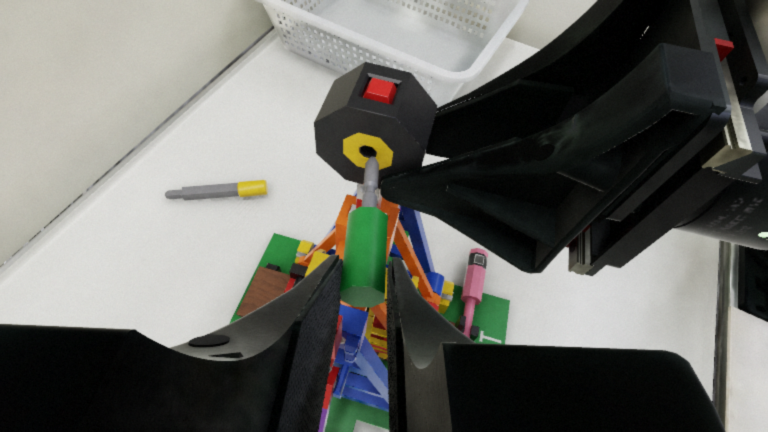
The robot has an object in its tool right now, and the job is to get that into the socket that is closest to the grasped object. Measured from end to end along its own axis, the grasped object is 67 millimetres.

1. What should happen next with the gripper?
Swing the object's back end 10 deg to the left and 8 deg away from the viewer, pivoting on its leading end. Shift the object 2.9 mm to the left and 1.0 mm toward the viewer. Then guide it straight in.

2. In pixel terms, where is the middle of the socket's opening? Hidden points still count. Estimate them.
[367, 152]

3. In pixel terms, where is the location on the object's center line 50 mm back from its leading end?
[365, 255]

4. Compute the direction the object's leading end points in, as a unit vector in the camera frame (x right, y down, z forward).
[0.04, -0.78, 0.62]

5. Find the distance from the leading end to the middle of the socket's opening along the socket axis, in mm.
1.4 mm

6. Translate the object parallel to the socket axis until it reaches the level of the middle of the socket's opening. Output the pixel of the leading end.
[373, 156]
